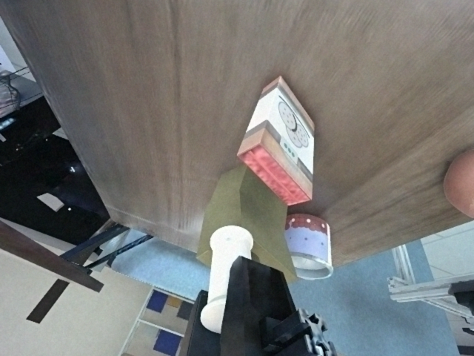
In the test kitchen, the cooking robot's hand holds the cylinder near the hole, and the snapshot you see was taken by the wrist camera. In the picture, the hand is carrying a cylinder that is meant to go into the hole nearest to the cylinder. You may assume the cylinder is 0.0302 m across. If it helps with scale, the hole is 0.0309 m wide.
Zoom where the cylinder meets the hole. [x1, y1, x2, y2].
[170, 120, 340, 290]
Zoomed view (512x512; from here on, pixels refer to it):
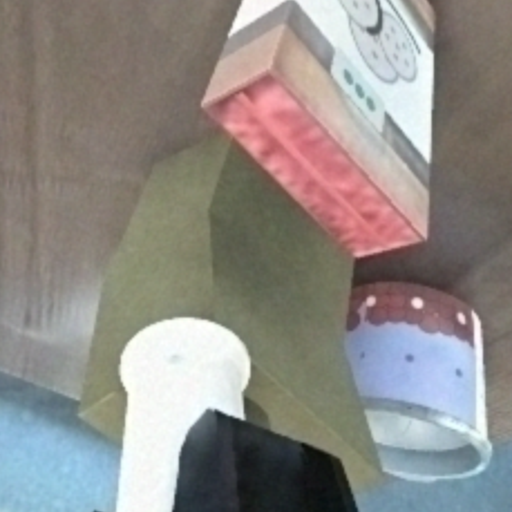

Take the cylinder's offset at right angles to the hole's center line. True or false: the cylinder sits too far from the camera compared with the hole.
False
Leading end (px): (185, 365)
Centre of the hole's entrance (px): (212, 431)
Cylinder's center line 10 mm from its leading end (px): (185, 400)
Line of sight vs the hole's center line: 52 degrees
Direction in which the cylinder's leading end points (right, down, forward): [-0.02, -0.49, 0.87]
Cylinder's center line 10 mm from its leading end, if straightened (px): (185, 400)
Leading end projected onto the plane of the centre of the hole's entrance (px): (185, 352)
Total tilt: 1 degree
